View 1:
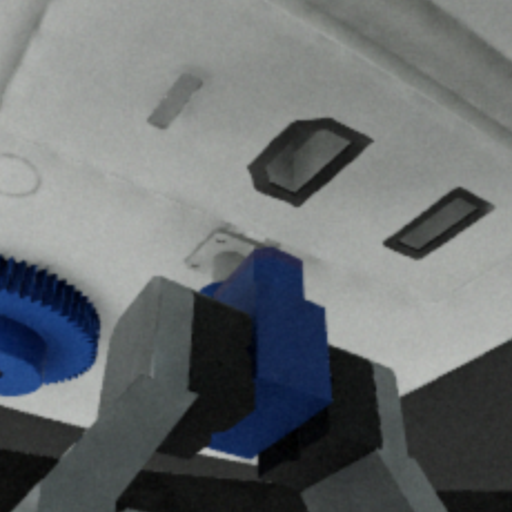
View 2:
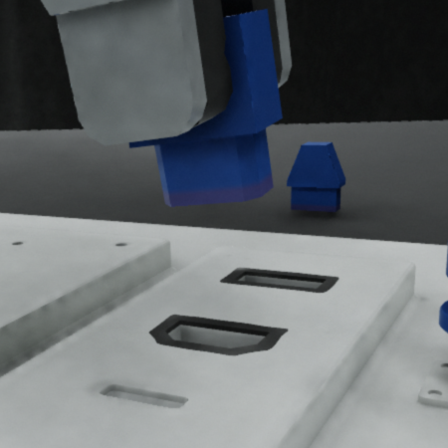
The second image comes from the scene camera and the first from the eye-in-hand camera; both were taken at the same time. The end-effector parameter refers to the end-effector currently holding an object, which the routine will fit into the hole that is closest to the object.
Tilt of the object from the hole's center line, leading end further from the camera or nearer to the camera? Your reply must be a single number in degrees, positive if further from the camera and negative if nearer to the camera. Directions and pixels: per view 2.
+2
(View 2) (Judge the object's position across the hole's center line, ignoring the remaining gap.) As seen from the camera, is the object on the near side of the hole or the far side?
near
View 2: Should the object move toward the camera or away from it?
away
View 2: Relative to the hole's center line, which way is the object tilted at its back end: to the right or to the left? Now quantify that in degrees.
8° left
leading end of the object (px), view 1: (253, 280)
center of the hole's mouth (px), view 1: (303, 160)
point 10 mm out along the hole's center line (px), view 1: (305, 201)
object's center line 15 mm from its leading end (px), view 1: (253, 355)
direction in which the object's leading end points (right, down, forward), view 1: [-0.04, -0.71, 0.70]
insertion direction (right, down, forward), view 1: [-0.04, -0.81, 0.59]
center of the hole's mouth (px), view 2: (212, 334)
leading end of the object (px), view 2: (216, 197)
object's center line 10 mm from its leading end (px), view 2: (206, 135)
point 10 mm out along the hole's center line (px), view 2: (211, 282)
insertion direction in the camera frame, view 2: [0.05, 0.94, 0.32]
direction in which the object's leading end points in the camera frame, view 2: [0.19, 0.92, 0.34]
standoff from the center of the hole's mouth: 27.2 mm
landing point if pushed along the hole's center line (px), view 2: (219, 353)
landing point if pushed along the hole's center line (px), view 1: (253, 159)
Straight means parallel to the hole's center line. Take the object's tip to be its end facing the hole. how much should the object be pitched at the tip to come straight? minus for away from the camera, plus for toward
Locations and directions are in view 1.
+8°
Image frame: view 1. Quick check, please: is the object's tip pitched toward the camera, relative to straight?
No
